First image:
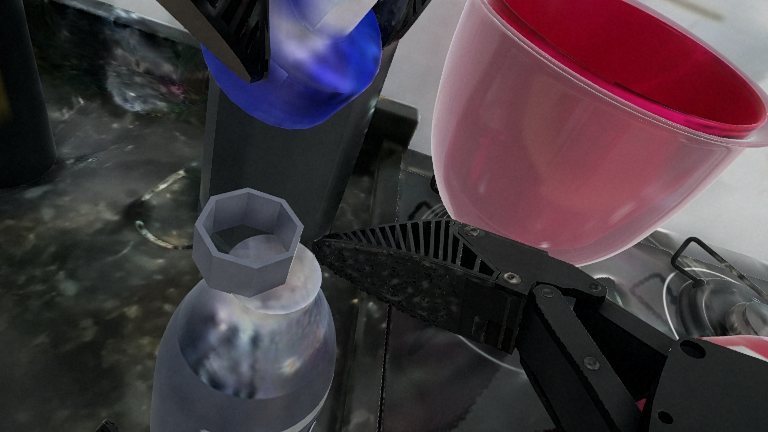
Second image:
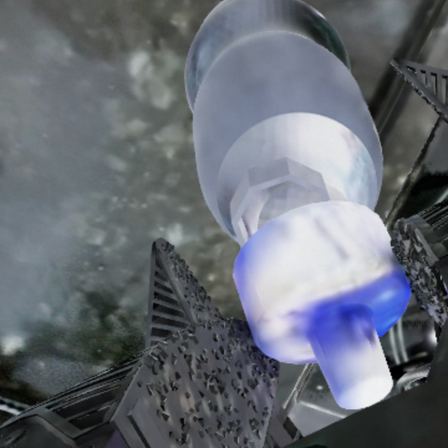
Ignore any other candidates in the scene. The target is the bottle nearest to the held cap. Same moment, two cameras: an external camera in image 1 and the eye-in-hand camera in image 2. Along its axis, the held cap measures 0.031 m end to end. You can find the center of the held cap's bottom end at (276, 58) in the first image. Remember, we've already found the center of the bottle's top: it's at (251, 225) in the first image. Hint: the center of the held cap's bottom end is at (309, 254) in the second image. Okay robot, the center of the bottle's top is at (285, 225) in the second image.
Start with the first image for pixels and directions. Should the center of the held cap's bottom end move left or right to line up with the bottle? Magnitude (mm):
Right, 1.5 mm
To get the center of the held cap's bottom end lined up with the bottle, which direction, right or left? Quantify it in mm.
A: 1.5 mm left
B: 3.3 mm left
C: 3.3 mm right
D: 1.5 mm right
D
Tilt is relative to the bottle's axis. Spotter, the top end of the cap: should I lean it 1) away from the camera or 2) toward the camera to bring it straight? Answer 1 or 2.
1
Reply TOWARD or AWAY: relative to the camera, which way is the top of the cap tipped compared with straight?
TOWARD
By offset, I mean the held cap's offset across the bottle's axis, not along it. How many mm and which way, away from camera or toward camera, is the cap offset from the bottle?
9.9 mm away from the camera.
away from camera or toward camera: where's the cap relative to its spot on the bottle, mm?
away from camera, 9.9 mm
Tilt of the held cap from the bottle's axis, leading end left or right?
Left
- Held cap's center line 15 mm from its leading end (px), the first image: (316, 14)
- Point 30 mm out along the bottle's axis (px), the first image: (272, 123)
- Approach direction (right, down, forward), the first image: [-0.32, 0.66, 0.68]
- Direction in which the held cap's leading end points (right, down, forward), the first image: [-0.61, 0.25, 0.75]
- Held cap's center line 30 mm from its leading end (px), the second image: (363, 389)
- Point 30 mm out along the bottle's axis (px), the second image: (297, 283)
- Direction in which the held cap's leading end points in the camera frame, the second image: [-0.30, -0.74, 0.60]
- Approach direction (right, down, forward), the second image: [-0.11, -0.38, 0.92]
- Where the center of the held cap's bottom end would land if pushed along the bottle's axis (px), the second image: (292, 184)
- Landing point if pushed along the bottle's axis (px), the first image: (251, 194)
